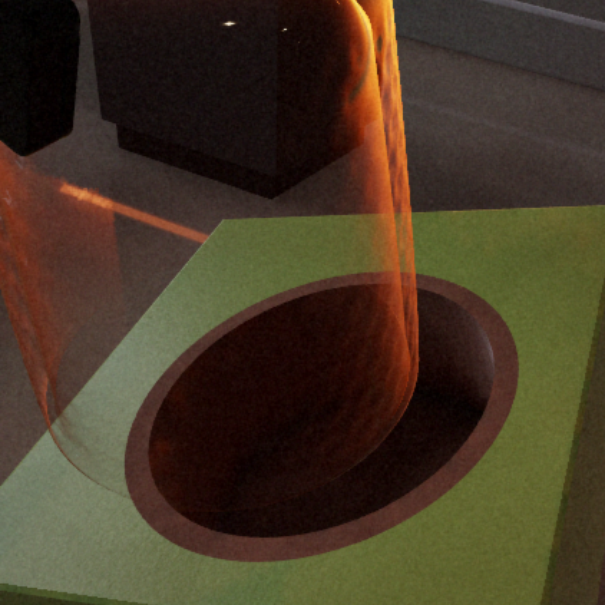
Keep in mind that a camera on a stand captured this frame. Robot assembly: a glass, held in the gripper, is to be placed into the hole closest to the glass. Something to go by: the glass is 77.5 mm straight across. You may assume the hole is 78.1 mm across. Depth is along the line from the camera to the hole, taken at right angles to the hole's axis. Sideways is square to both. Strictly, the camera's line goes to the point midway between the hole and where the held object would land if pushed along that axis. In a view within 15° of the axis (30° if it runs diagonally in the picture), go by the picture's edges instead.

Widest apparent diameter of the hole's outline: 363 px
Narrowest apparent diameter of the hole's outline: 227 px

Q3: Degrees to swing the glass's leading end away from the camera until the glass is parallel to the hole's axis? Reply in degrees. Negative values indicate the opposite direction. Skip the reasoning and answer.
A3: -11

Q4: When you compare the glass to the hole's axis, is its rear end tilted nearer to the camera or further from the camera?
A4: Nearer
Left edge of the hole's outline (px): [149, 468]
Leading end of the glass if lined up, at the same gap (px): [304, 351]
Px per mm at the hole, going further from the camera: 2.8

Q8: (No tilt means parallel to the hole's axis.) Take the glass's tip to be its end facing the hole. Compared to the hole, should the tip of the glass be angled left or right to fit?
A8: Right.
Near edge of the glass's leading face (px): [289, 501]
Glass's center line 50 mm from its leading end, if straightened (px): [134, 150]

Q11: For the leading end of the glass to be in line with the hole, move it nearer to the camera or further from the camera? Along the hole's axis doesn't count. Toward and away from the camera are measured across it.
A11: Nearer

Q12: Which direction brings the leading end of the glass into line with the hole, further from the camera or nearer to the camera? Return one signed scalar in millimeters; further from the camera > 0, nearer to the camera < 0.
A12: -6.6
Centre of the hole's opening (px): [320, 390]
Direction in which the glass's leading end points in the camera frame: [-0.07, 0.71, 0.70]
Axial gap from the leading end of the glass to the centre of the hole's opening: 11.6 mm
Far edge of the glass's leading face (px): [200, 254]
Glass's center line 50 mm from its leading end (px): [201, 158]
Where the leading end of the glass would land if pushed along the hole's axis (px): [257, 398]
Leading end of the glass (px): [238, 360]
